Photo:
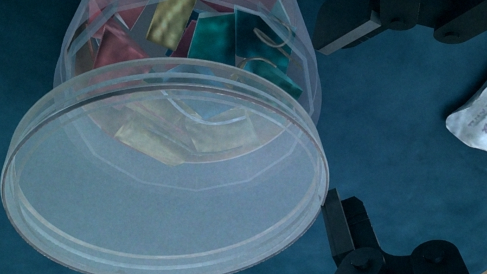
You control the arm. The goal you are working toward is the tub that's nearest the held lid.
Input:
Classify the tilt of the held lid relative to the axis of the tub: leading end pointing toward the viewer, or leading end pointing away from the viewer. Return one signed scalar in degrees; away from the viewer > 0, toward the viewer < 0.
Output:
-3
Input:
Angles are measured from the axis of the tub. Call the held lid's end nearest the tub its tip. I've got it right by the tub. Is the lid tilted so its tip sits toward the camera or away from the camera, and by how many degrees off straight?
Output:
Tip toward the camera, 3°
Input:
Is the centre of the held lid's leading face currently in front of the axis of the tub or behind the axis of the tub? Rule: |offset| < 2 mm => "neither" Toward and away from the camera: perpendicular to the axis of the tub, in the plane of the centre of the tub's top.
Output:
Behind
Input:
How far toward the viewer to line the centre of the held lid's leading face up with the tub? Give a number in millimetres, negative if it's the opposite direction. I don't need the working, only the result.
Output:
6
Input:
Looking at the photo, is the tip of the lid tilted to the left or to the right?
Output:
To the left.
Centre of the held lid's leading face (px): (175, 179)
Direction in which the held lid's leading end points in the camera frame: [-0.15, -0.74, 0.66]
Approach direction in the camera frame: [-0.09, -0.70, 0.71]
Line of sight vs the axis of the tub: 39°
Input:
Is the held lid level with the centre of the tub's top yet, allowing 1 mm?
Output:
No
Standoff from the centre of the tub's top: 30 mm
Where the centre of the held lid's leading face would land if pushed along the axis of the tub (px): (179, 122)
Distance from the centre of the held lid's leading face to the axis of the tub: 8 mm
